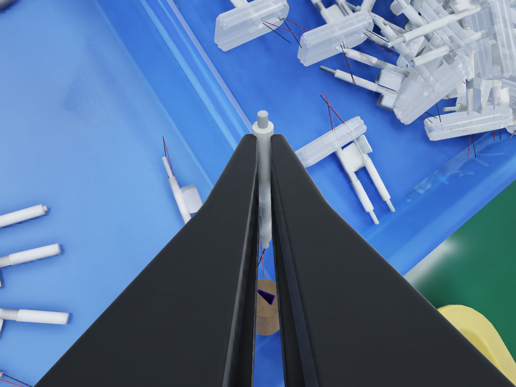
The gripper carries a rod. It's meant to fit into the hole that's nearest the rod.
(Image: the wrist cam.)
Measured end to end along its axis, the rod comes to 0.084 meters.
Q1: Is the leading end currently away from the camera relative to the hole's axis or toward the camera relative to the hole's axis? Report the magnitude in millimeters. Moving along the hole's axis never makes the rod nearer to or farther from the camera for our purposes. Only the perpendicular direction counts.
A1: 8.3 mm away
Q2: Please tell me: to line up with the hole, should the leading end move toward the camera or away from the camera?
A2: toward
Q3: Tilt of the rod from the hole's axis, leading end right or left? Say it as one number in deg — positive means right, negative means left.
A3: -0.2
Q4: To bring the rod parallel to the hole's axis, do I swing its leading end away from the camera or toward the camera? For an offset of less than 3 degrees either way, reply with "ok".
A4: ok
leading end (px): [259, 275]
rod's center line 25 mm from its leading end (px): [258, 242]
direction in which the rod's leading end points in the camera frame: [0.03, 0.64, 0.77]
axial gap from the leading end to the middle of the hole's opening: 2.8 mm
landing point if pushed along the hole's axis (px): [259, 278]
